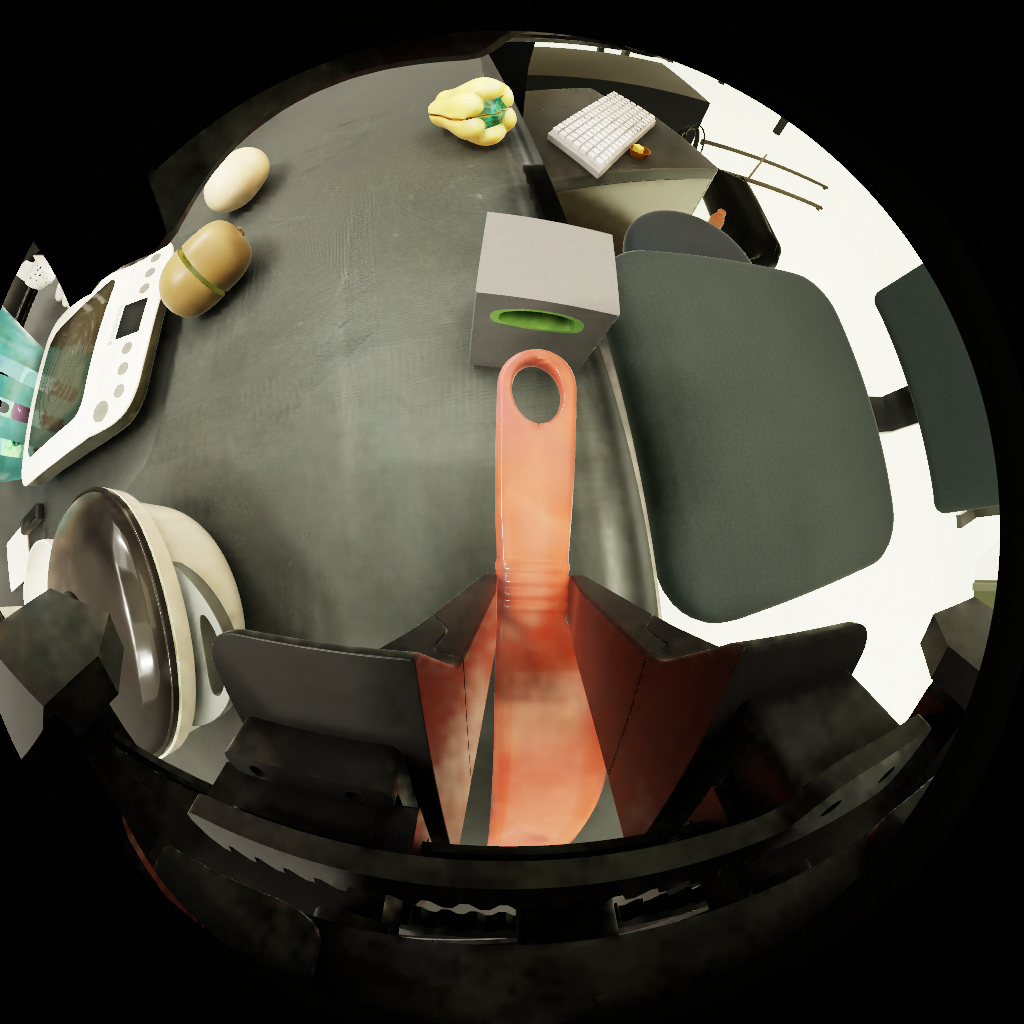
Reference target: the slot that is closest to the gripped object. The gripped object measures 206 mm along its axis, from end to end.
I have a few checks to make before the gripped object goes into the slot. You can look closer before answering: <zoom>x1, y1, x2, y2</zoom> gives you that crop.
<zoom>320, 210, 730, 620</zoom>
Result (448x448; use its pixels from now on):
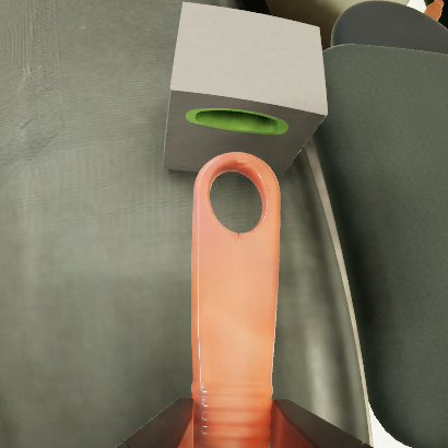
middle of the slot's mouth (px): (237, 120)
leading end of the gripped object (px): (237, 154)
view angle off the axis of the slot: 56°
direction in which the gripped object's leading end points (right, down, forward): [0.00, -1.00, 0.01]
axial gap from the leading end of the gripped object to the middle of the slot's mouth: 1.5 cm
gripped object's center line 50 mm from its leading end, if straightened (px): (229, 330)
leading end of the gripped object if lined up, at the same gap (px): (236, 160)
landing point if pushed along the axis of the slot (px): (239, 113)
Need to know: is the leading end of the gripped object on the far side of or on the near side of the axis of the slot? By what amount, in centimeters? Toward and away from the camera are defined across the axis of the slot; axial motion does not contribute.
near side, 0.4 cm
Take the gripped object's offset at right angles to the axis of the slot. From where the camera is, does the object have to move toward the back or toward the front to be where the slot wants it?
back
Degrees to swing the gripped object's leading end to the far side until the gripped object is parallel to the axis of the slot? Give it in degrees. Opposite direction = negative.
5
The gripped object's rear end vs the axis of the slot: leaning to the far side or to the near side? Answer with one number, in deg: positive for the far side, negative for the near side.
5
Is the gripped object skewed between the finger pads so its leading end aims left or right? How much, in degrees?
left, 1°
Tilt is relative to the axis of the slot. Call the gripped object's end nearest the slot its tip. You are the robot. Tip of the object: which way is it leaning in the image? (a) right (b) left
b
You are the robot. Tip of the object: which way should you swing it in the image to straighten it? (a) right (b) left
a
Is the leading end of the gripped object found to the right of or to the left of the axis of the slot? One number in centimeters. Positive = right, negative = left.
0.0
